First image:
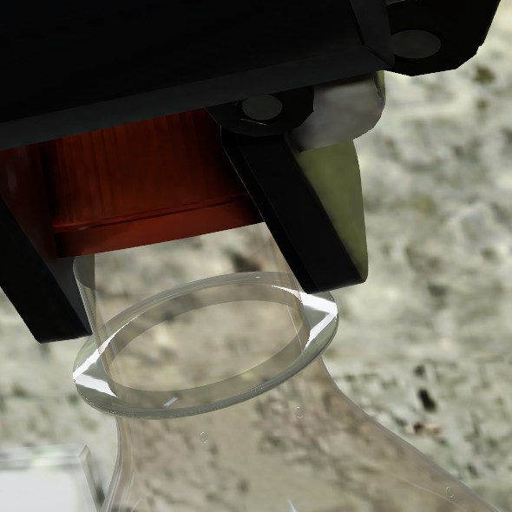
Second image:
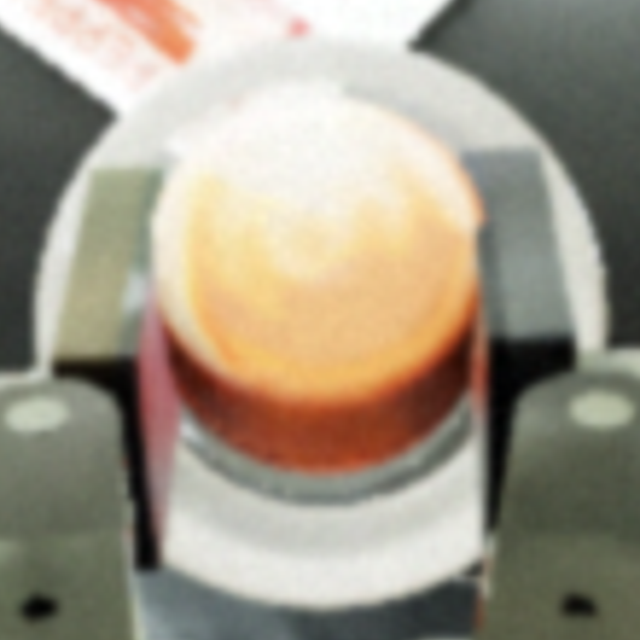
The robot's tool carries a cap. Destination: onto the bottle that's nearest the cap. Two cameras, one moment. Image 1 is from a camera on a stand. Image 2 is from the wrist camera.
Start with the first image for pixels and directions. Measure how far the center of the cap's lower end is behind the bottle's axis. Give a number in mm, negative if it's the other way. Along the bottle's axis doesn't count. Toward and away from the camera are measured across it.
+0.4
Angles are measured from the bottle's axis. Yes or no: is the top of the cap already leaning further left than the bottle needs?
no
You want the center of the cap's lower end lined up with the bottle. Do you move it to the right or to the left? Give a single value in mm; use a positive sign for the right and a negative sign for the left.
-0.7
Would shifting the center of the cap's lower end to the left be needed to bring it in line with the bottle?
yes
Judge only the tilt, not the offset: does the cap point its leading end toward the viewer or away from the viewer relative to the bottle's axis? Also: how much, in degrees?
22° toward
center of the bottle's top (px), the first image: [203, 336]
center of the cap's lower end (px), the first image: [178, 234]
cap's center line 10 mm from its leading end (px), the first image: [163, 151]
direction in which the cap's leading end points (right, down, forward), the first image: [0.18, 0.98, 0.06]
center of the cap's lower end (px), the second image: [321, 320]
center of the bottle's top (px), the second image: [317, 326]
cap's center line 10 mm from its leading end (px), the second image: [319, 275]
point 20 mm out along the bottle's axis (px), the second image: [314, 328]
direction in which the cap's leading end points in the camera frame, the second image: [0.13, 0.37, 0.92]
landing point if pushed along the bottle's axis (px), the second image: [323, 319]
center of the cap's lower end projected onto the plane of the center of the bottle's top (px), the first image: [208, 332]
